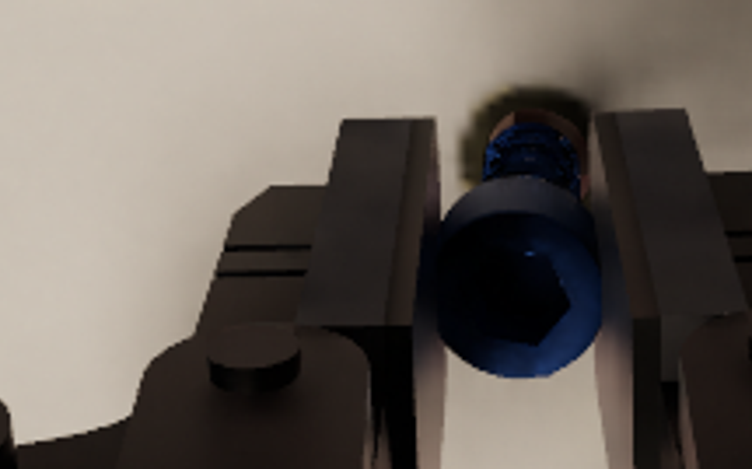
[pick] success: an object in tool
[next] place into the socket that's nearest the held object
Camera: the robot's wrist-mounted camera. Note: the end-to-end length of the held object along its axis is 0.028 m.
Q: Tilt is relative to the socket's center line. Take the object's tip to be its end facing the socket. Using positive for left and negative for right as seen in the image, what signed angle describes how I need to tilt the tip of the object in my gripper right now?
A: -11°

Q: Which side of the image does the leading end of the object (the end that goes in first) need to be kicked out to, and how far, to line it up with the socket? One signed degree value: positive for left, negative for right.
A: -11°

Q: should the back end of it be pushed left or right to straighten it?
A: left
